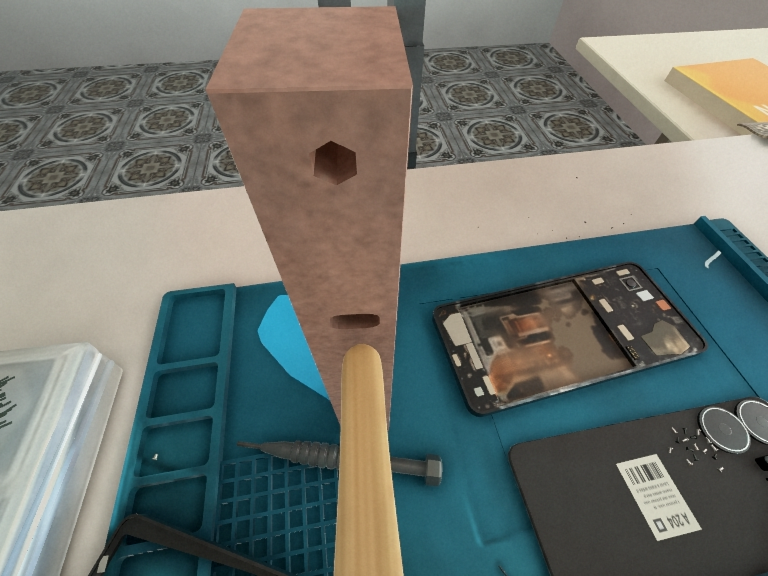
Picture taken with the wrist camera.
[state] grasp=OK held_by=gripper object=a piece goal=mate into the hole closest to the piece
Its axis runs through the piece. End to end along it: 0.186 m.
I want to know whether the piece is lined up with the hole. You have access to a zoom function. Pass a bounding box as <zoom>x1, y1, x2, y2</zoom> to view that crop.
<zoom>270, 310, 480, 520</zoom>
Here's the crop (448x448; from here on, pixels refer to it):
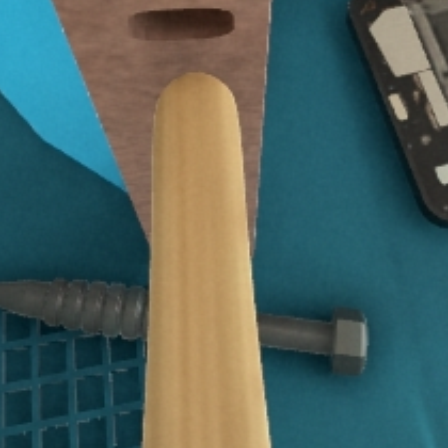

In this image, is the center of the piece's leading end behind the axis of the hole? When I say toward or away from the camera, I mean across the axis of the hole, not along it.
Yes

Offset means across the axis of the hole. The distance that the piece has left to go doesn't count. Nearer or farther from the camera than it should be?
farther

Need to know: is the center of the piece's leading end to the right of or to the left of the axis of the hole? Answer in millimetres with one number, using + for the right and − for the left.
1.6

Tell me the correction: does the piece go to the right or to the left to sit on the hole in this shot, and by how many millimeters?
To the left, 1.6 millimeters

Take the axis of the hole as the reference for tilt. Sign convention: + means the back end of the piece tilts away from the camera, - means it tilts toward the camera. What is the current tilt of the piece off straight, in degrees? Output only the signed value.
-8

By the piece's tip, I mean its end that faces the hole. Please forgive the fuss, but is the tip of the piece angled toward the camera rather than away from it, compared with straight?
No

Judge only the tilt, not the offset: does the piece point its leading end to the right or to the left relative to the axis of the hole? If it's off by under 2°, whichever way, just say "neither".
neither
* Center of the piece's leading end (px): (194, 77)
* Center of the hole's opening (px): (180, 25)
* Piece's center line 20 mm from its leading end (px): (199, 238)
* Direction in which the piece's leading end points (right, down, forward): [-0.07, -0.73, 0.68]
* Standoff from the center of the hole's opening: 5.8 mm
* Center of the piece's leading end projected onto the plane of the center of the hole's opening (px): (193, 36)
